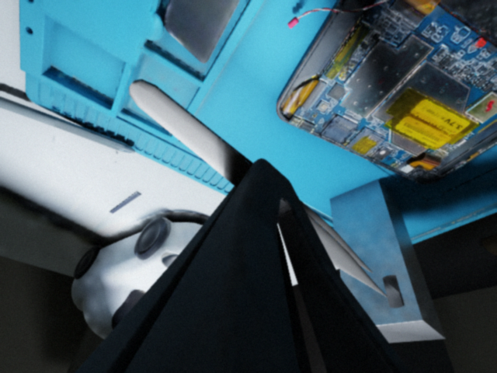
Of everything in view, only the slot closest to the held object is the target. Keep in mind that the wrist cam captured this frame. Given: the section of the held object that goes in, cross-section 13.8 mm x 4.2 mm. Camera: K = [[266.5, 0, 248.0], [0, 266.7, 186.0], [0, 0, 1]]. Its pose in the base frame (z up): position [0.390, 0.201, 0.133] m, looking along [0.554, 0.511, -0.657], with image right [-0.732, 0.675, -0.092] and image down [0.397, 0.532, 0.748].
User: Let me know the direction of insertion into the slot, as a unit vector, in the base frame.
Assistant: [0.00, 1.00, 0.00]

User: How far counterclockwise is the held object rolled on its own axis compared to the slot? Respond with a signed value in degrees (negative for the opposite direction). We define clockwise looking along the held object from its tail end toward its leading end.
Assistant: 18

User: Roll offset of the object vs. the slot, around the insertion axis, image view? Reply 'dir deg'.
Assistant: ccw 18

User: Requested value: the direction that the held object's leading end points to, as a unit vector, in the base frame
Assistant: [0.00, 1.00, -0.01]

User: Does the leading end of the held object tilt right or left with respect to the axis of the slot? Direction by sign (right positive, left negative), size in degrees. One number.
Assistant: 0

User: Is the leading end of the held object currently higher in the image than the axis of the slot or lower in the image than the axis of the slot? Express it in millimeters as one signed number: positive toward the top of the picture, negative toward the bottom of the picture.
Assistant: -0.3

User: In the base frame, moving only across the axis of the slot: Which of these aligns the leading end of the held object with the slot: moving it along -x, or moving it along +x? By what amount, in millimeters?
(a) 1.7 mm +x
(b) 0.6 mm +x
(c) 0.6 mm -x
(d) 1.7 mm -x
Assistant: d

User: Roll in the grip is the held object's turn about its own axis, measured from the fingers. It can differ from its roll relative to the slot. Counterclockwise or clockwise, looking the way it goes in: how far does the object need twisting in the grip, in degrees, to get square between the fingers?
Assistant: clockwise, 15 degrees

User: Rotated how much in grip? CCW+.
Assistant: +15°

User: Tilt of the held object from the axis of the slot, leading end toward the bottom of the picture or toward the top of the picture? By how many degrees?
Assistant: 0 degrees

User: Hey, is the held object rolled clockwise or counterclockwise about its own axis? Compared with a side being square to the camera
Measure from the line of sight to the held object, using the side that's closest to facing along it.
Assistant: clockwise

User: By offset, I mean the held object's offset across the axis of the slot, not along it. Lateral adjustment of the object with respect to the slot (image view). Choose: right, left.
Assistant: Right

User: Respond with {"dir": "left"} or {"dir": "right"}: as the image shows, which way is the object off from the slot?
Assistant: {"dir": "left"}

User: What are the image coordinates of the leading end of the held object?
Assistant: x=379, y=284

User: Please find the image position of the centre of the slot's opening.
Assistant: x=392, y=290

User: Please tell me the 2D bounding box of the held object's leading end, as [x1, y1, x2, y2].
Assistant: [371, 272, 388, 297]

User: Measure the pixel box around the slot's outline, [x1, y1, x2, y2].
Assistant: [382, 274, 403, 308]

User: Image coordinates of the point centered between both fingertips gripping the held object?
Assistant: x=263, y=180

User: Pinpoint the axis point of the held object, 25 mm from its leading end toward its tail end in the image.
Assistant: x=355, y=265

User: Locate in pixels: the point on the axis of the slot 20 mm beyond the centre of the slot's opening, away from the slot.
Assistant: x=376, y=276

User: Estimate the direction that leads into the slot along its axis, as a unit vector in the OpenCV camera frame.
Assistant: [0.68, 0.53, 0.51]

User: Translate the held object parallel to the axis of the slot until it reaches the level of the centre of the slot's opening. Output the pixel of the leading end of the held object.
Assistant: x=389, y=292
